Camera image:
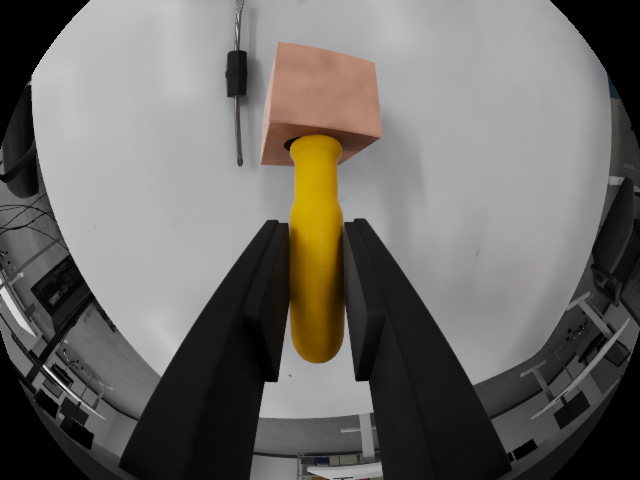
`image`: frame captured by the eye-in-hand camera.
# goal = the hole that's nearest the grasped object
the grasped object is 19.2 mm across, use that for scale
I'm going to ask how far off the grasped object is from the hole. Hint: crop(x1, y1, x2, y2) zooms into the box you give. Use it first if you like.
crop(180, 30, 480, 330)
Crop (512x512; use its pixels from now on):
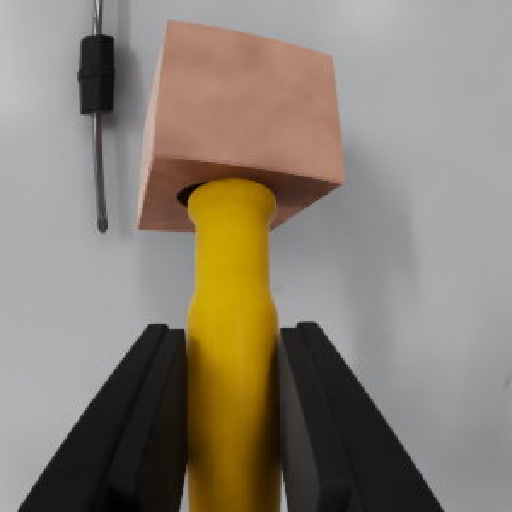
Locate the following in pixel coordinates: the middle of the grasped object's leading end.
(232, 199)
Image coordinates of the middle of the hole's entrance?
(221, 198)
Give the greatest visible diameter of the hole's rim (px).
90 px
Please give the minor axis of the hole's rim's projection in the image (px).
31 px
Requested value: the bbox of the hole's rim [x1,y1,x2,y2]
[177, 181, 266, 212]
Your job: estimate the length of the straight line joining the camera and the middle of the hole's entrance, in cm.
9.1 cm
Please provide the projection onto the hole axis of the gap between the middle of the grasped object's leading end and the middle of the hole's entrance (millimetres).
1 mm
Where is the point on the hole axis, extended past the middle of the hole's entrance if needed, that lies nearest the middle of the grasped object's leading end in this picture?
(221, 204)
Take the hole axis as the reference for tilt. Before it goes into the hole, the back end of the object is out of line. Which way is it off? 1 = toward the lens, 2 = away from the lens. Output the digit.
1
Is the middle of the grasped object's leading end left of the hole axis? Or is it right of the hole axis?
right
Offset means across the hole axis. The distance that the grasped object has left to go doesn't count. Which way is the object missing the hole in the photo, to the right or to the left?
It's missing it to the right.
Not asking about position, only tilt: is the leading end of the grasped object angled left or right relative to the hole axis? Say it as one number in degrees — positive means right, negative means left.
0
